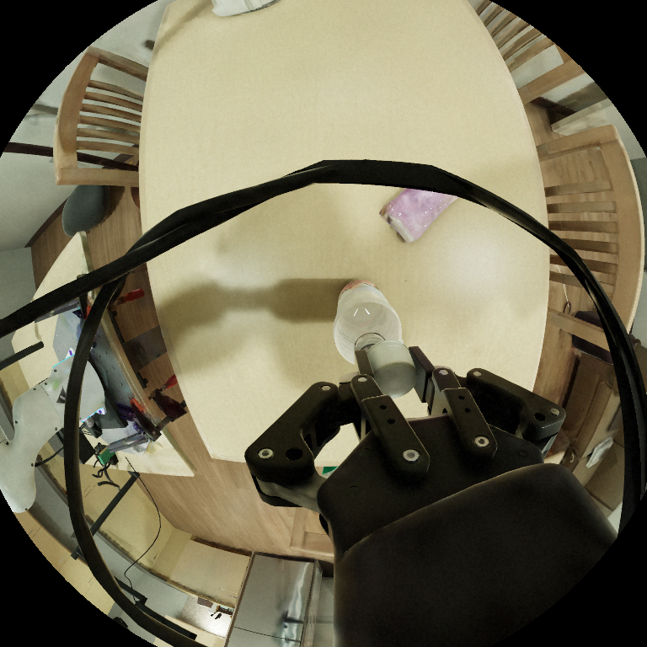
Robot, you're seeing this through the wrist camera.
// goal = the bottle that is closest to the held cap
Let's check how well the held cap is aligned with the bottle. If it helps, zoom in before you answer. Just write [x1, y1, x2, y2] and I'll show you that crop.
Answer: [330, 310, 440, 420]
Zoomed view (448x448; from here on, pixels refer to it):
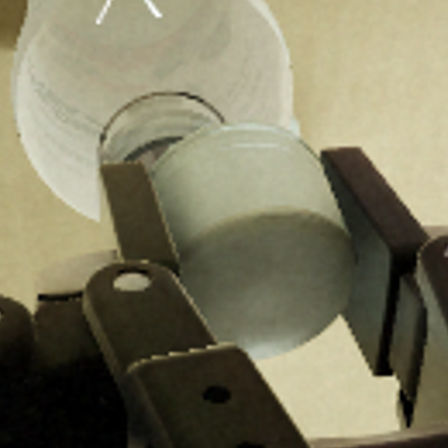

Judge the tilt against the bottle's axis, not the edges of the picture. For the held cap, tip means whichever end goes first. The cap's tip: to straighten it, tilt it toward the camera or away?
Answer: Away, by 13°.

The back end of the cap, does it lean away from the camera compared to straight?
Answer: Yes

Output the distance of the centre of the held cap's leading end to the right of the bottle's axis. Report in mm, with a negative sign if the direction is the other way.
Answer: 9.4

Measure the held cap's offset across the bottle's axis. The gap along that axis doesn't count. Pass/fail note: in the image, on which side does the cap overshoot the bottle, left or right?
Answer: Right

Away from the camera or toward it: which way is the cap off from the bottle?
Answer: toward

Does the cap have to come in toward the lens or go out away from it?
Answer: out

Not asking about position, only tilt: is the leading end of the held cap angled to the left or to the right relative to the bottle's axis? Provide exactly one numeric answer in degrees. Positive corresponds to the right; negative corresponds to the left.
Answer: -1

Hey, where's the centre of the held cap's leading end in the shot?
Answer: (231, 200)

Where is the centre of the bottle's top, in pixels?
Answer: (175, 201)

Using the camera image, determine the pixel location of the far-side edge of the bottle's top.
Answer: (191, 260)

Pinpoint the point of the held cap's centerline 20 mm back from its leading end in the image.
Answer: (256, 278)

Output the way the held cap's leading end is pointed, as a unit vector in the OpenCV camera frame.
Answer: [0.01, -0.48, 0.88]

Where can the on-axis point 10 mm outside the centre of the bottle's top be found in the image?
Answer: (180, 226)

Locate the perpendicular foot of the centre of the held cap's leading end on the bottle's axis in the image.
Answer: (180, 225)

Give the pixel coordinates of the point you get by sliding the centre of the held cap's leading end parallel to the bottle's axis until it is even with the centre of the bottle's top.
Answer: (224, 176)

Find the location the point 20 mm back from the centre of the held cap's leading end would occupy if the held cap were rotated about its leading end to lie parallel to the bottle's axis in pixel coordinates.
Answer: (249, 256)
